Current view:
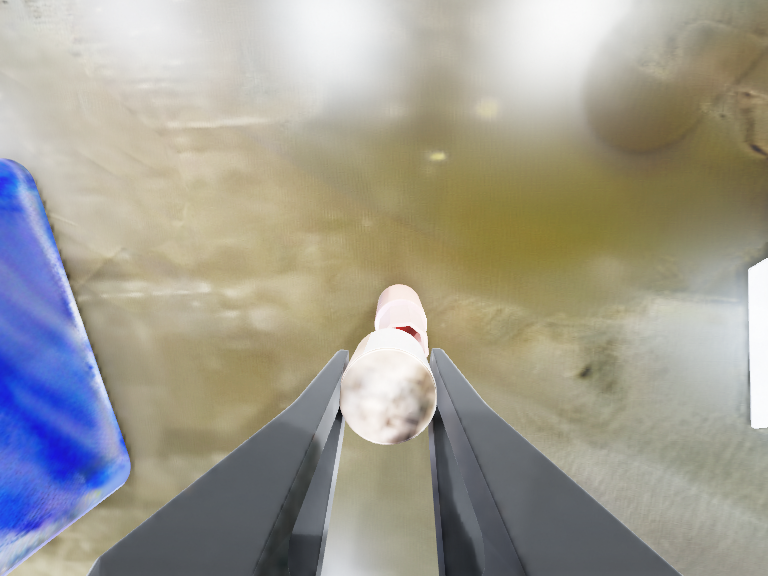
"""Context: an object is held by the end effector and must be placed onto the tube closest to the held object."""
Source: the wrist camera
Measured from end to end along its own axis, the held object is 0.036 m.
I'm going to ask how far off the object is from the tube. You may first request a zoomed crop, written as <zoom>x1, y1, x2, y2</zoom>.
<zoom>280, 290, 440, 450</zoom>
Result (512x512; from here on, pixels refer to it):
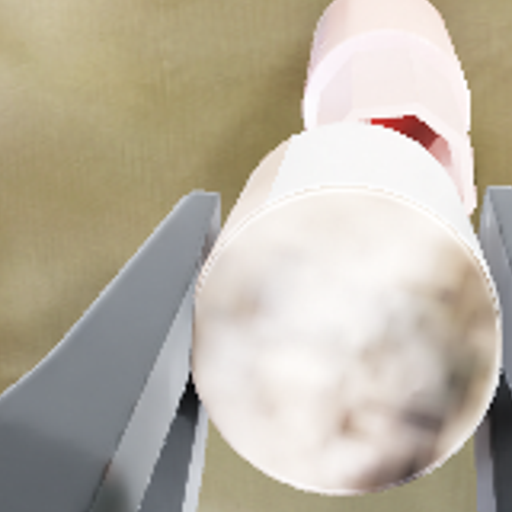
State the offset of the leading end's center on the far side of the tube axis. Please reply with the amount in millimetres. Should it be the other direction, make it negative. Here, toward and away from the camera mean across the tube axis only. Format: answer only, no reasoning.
1.9
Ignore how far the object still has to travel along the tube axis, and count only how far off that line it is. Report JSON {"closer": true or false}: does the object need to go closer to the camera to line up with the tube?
{"closer": true}
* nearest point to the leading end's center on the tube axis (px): [397, 219]
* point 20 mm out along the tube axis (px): [400, 244]
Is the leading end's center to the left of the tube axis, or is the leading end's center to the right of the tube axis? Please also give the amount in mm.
left, 5.4 mm
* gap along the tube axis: 12.5 mm
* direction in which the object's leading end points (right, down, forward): [0.03, -0.03, 1.00]
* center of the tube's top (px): [394, 182]
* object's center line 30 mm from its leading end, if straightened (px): [349, 366]
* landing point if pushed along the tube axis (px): [350, 198]
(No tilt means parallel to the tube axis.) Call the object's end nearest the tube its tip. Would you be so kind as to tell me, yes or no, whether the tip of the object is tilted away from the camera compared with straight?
Yes
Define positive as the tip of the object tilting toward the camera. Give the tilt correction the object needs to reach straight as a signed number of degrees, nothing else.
8
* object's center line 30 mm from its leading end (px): [345, 320]
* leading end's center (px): [350, 237]
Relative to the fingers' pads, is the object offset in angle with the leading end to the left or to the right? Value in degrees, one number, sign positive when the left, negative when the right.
-1
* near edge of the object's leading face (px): [344, 121]
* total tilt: 8°
